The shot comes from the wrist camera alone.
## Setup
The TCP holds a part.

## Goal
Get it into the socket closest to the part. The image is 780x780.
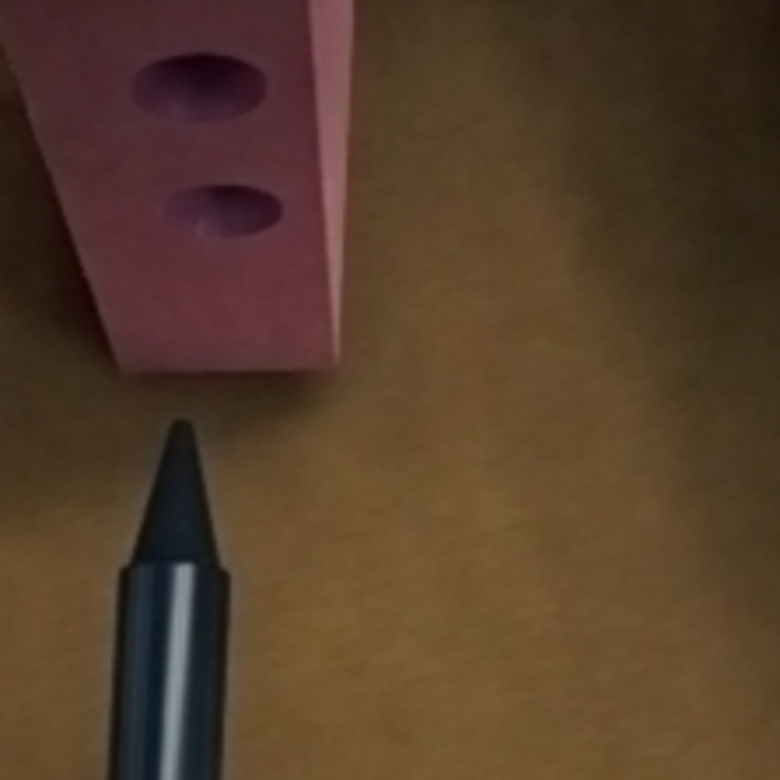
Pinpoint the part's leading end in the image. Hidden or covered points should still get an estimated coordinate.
[182, 421]
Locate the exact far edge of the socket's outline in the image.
[196, 122]
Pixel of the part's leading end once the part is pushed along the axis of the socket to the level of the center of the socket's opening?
[200, 112]
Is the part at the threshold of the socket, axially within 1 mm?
no
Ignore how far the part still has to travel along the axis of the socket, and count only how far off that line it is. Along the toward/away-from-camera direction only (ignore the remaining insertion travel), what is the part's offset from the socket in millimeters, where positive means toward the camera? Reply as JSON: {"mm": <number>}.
{"mm": -4.4}
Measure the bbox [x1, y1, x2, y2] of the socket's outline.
[128, 53, 270, 122]
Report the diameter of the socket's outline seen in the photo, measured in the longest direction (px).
142 px
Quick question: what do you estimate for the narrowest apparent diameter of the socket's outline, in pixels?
69 px
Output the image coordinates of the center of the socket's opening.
[198, 89]
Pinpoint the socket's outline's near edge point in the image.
[200, 53]
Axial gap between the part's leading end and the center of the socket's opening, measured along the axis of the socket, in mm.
29.9 mm
